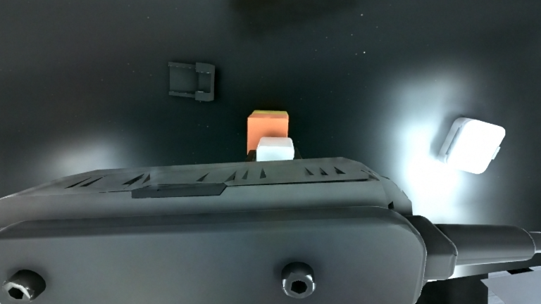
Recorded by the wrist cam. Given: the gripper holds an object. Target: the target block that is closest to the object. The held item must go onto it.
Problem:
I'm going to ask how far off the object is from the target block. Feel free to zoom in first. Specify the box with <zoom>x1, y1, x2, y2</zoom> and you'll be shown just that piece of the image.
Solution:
<zoom>220, 60, 360, 200</zoom>
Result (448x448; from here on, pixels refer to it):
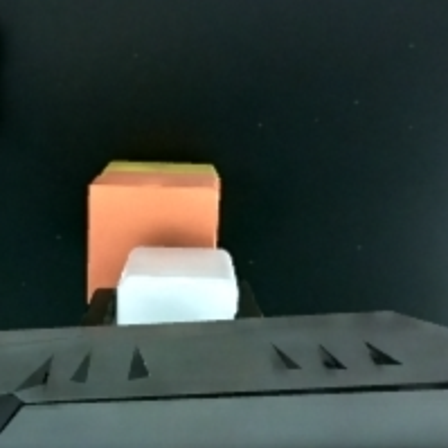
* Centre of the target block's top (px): x=151, y=252
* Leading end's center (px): x=178, y=307
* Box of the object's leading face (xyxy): [127, 245, 231, 366]
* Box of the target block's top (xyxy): [87, 182, 219, 319]
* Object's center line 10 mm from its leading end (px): x=177, y=318
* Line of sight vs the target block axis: 13°
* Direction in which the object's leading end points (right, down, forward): [0.04, -0.28, 0.96]
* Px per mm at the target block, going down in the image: 3.7
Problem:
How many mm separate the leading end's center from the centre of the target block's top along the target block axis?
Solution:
Can't tell exactly from nearly end-on: roughly 0 to 18 mm. A side view would settle it.
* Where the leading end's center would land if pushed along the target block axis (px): x=178, y=304
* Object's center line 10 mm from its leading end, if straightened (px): x=178, y=318
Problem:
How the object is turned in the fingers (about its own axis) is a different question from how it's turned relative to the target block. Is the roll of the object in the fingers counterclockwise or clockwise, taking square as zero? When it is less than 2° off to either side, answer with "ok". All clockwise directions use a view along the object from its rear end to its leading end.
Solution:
Clockwise
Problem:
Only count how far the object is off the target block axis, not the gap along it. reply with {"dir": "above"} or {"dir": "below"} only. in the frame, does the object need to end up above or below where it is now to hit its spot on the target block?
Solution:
{"dir": "above"}
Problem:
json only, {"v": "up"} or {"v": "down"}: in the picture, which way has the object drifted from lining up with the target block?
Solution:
{"v": "down"}
